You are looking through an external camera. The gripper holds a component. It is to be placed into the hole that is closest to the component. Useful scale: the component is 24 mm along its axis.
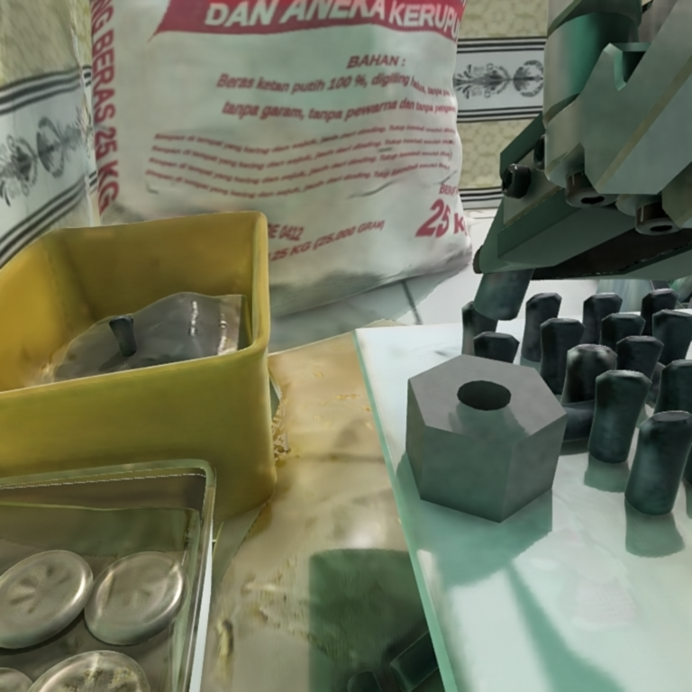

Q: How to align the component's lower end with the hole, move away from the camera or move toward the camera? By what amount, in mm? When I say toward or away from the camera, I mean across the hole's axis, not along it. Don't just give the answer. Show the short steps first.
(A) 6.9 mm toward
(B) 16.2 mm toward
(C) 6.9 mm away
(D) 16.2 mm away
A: Bottom at (494, 311), hole at (483, 394)
Gap along the axis ≈ 20.6 mm
Pushed straight in, it lands at (485, 379)
Its miss has a component of 15.0 px away from the camera
Scale that way ≈ 2.17 px/mm
Offset = 15.0 / 2.17 = 6.9 mm
So: A
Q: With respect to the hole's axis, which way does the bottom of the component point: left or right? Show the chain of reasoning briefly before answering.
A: Bottom at (494, 311)
10 mm back along its center line: (507, 274)
If it were straight, that would be at (498, 273)
The difference has a component of 8.8 px right
At about 4.35 px/mm, that's 8.8 / 4.35 = 2.0 mm
Its tail end leans asin(2.0 / 10) = 12° that way, so its bottom points left
So: Left
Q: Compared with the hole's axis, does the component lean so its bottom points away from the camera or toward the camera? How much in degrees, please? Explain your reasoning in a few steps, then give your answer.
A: Bottom at (494, 311)
10 mm back along its center line: (507, 274)
If it were straight, that would be at (498, 273)
The difference has a component of 1.3 px away from the camera
At about 1.67 px/mm, that's 1.3 / 1.67 = 0.8 mm
Its tail end leans asin(0.8 / 10) = 5° that way, so its bottom points toward the camera
So: Toward, 5 degrees
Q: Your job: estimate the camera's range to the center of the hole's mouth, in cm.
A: 14.7 cm
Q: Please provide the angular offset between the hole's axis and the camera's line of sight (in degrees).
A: 55 degrees
